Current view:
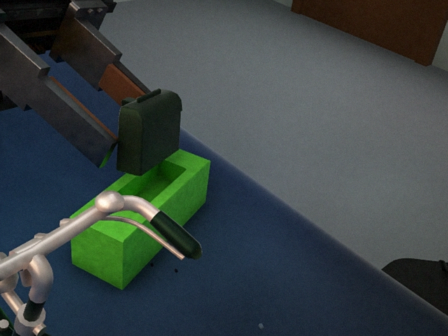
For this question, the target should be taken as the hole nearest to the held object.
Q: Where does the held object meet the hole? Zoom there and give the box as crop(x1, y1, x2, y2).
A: crop(60, 70, 270, 280)
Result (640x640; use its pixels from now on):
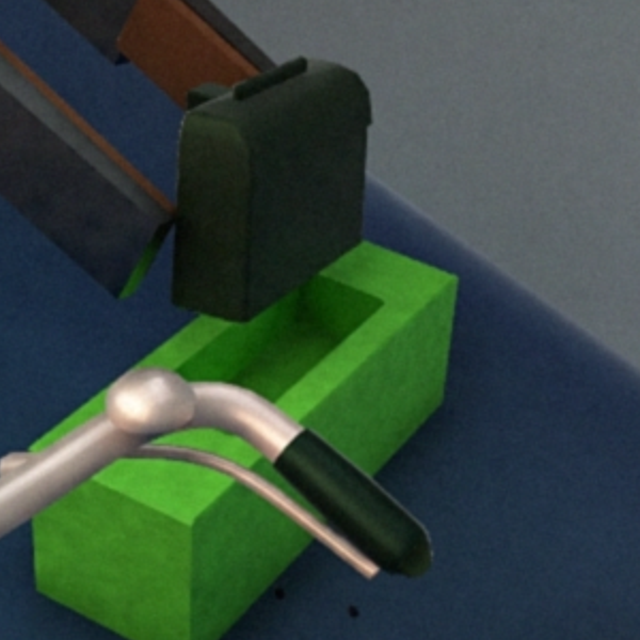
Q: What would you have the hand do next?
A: Tilt the held object's back end 10° nearer to the camera, pivoting on its leading end. Turn it 5° clockwise, as seen from its back end. Shift the held object 4 mm nearer to the camera. Then guide it straight in.
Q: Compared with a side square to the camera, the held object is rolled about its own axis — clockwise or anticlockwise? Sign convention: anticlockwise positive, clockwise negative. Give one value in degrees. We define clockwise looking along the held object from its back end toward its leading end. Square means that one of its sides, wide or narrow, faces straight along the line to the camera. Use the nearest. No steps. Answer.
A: -27
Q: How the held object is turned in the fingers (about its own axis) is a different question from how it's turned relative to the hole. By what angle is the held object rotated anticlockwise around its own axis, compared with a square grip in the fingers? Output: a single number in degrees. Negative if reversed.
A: 7
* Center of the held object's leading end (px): (271, 273)
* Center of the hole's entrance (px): (271, 346)
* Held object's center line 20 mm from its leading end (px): (280, 158)
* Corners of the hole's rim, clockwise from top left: (140, 396), (303, 267), (388, 301), (234, 438)
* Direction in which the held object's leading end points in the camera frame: [-0.12, 0.91, 0.40]
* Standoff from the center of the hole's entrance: 12 mm
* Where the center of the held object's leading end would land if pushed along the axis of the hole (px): (269, 331)
